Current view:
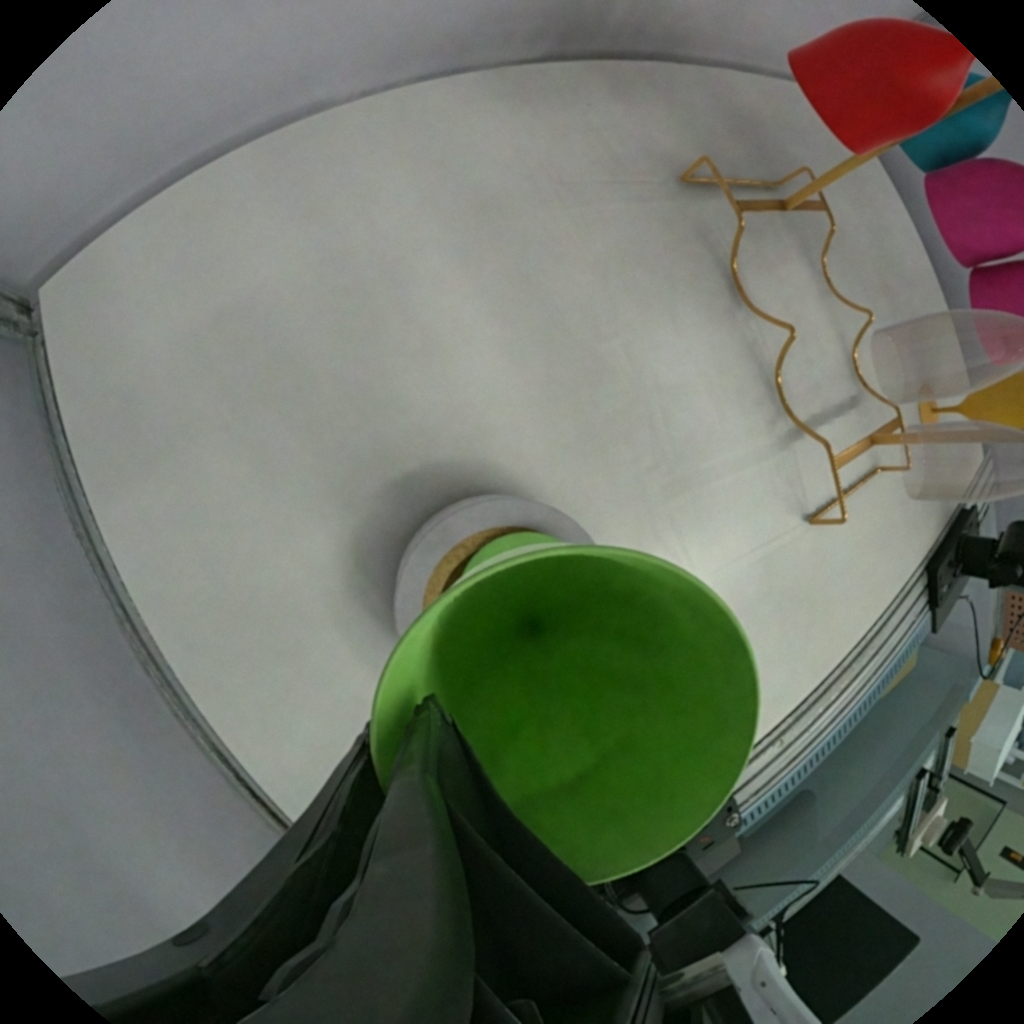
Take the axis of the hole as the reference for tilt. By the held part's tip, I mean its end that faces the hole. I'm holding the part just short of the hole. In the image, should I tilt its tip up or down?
Up
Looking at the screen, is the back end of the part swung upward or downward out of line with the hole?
upward
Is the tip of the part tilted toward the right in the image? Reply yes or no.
yes
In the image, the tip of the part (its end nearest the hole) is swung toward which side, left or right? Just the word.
right
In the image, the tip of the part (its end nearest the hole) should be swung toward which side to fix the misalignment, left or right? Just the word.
left
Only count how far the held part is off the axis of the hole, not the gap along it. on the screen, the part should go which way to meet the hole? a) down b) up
a
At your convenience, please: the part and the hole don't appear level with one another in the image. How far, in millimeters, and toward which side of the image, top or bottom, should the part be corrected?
Toward the bottom, 8.3 mm
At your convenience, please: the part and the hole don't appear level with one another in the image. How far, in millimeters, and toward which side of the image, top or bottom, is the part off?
Toward the top, 8.3 mm
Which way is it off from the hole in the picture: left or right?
Right
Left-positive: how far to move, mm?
8.2 mm
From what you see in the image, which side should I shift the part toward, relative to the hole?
The left
